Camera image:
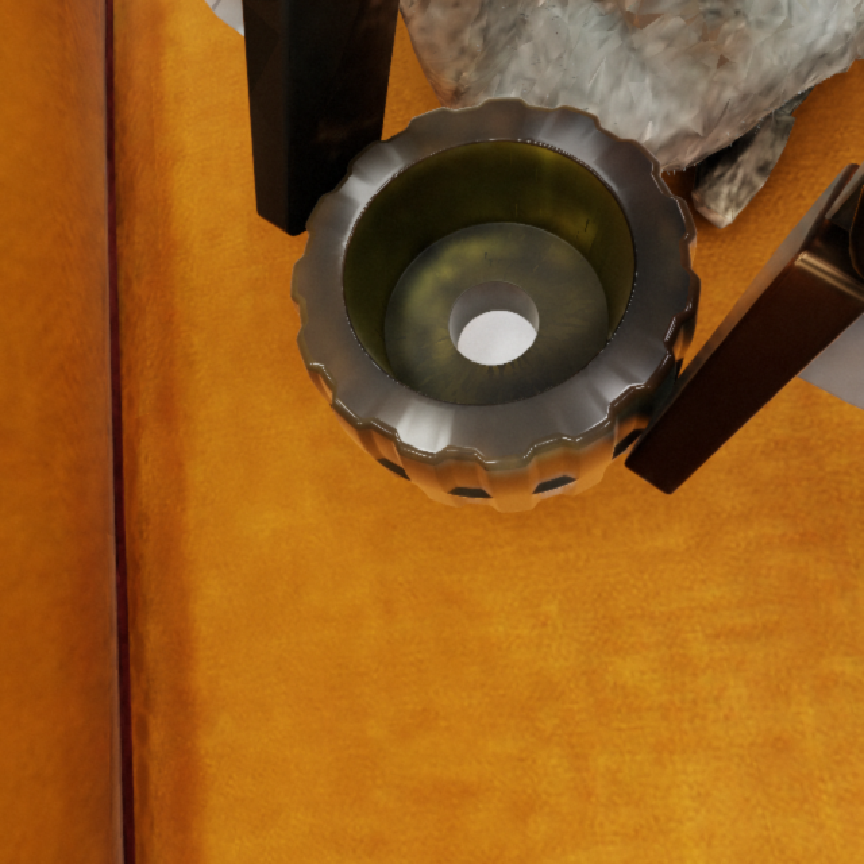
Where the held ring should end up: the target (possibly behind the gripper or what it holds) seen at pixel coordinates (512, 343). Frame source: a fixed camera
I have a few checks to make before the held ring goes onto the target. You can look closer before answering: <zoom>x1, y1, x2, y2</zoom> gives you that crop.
<zoom>330, 150, 790, 610</zoom>
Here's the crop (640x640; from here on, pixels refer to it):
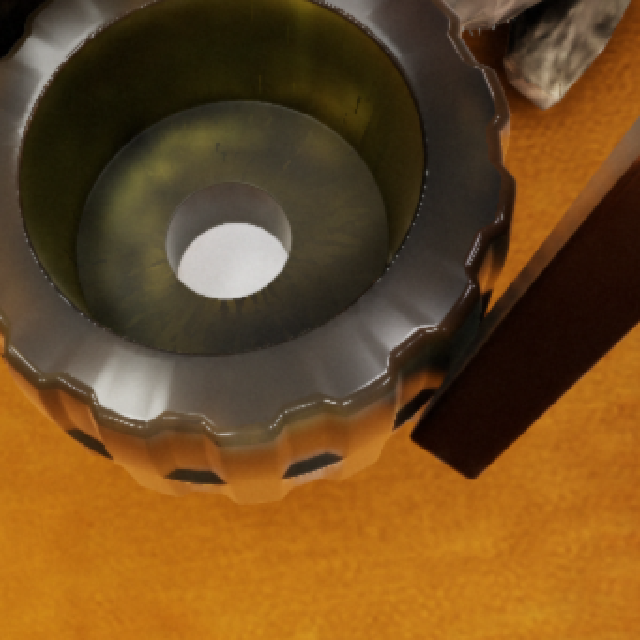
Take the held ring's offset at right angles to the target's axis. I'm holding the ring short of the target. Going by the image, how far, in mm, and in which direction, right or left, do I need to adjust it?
2.9 mm, right
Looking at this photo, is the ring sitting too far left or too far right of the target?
It's sitting too far left.
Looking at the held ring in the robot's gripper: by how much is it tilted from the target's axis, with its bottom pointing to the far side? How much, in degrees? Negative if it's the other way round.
-2
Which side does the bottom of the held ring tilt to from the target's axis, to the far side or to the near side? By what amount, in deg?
2° to the near side
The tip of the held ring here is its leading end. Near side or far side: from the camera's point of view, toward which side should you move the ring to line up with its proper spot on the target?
Far side
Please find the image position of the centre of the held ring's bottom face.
[234, 277]
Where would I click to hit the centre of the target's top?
[254, 269]
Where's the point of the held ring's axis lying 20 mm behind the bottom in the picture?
[222, 211]
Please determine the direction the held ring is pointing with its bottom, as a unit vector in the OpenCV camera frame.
[0.17, 0.25, 0.95]
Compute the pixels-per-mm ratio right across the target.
6.9
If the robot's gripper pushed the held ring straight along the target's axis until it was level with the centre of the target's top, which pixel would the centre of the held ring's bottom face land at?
[237, 297]
